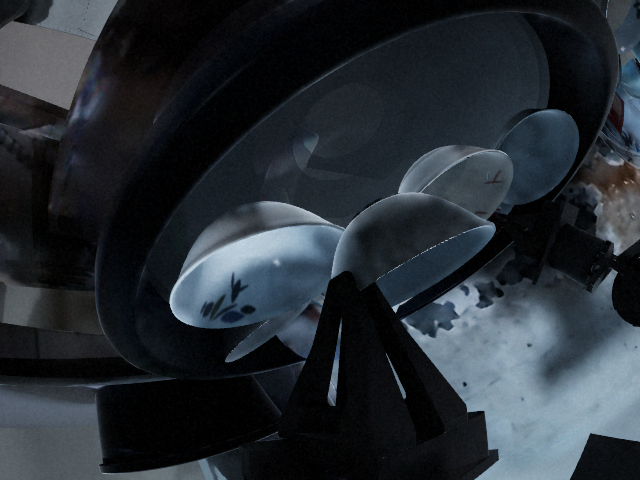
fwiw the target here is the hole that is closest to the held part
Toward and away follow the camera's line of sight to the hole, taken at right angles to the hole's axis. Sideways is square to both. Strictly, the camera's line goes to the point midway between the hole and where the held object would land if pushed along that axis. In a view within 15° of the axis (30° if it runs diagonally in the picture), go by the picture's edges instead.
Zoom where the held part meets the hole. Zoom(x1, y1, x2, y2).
zoom(180, 0, 550, 370)
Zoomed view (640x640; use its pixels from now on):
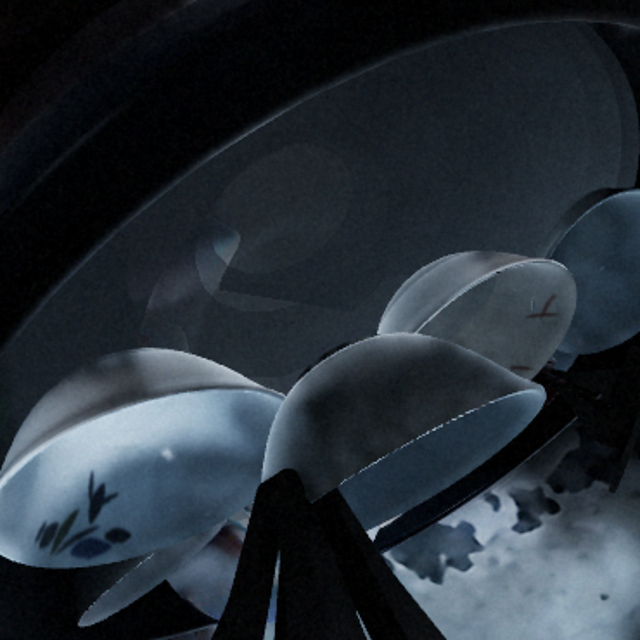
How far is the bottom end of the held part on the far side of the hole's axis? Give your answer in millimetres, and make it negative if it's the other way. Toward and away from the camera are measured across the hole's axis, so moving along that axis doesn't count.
+14
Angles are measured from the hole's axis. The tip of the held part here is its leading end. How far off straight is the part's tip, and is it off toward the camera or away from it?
2°, toward the camera
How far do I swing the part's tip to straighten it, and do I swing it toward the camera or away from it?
2°, away from the camera
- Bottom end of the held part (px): (344, 373)
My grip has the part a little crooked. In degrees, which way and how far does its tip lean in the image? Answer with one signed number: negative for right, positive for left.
-2°
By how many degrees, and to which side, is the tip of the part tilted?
2° to the right
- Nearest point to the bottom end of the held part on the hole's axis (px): (373, 330)
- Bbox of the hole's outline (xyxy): [195, 139, 388, 311]
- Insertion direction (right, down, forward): [-0.40, -0.79, 0.46]
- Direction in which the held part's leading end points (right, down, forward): [-0.38, -0.82, 0.43]
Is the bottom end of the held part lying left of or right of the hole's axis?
Left
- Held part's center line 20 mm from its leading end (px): (370, 418)
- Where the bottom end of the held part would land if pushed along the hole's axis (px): (278, 276)
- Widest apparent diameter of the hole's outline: 212 px
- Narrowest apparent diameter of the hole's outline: 144 px
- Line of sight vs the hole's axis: 49 degrees
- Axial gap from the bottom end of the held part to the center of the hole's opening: 54 mm
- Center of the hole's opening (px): (299, 234)
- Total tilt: 3 degrees
